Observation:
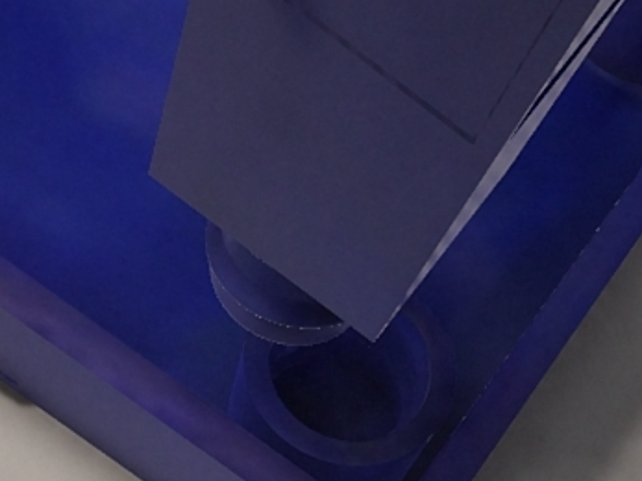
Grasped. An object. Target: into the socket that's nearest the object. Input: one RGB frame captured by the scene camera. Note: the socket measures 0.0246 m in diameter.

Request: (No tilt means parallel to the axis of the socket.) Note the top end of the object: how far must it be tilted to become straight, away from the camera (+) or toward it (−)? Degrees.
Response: -2.6°
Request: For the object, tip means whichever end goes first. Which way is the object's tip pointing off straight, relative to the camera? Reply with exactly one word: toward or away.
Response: toward
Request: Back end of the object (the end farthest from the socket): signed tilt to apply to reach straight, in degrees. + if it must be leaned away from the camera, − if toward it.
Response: -2.6°
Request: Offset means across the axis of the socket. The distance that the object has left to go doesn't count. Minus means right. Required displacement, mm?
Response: -12.4 mm
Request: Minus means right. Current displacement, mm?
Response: 12.4 mm
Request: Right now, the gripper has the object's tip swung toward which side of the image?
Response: Left
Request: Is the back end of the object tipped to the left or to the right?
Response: right
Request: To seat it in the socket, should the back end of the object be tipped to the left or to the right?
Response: left
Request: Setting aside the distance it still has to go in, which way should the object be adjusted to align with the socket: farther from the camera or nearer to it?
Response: Farther
